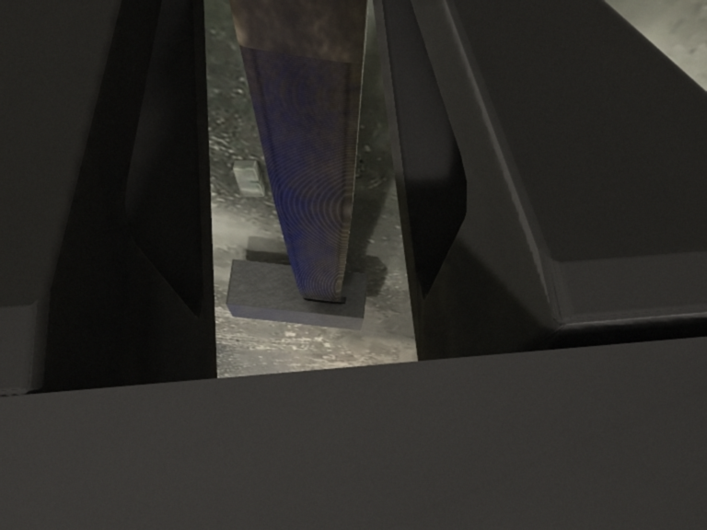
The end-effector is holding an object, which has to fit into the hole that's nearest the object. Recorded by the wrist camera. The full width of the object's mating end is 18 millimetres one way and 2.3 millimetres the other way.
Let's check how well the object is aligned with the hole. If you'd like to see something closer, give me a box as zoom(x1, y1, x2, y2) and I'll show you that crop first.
zoom(270, 240, 370, 340)
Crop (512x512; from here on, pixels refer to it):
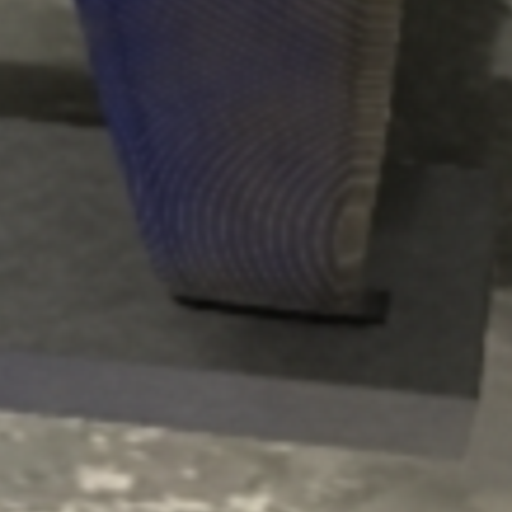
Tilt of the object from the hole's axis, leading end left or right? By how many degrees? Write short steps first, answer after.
Leading end at (256, 288)
50 mm back along its center line: (244, 139)
If it were straight, that would be at (255, 134)
The difference has a component of 11.1 px left
At about 13.56 px/mm, that's 11.1 / 13.56 = 0.8 mm
Its tail end leans asin(0.8 / 50) = 1° that way, so its leading end points right
Final answer: 1° right
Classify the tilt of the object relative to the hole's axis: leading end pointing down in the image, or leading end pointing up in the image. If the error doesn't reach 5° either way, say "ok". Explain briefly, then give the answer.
Leading end at (256, 288)
50 mm back along its center line: (244, 139)
If it were straight, that would be at (255, 134)
The difference has a component of 4.8 px down in the image
At about 13.07 px/mm, that's 4.8 / 13.07 = 0.4 mm
Its tail end leans asin(0.4 / 50) = 0° that way
Final answer: ok
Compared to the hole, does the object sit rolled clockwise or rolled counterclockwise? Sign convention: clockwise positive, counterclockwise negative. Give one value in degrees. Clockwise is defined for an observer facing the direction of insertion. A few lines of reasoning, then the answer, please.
Across its leading end, its midline runs from (157, 272) to (356, 303)
Matched to the hole, that would run from (156, 277) to (356, 298)
So it's rolled about 3° clockwise
Final answer: 3
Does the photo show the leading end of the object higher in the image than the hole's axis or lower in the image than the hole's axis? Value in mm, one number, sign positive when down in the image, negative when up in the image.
0.1
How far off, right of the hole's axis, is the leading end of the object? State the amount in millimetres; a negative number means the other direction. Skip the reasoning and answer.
-1.9
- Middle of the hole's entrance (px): (278, 299)
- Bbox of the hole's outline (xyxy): [168, 267, 391, 326]
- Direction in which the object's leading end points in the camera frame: [-0.02, 0.26, 0.97]
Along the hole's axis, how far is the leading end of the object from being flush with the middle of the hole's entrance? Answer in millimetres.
Hard to tell when looking along the axis: probably 0 to 19 mm. A side view would help.
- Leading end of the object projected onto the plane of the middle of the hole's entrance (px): (256, 299)
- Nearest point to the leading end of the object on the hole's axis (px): (279, 287)
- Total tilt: 1°
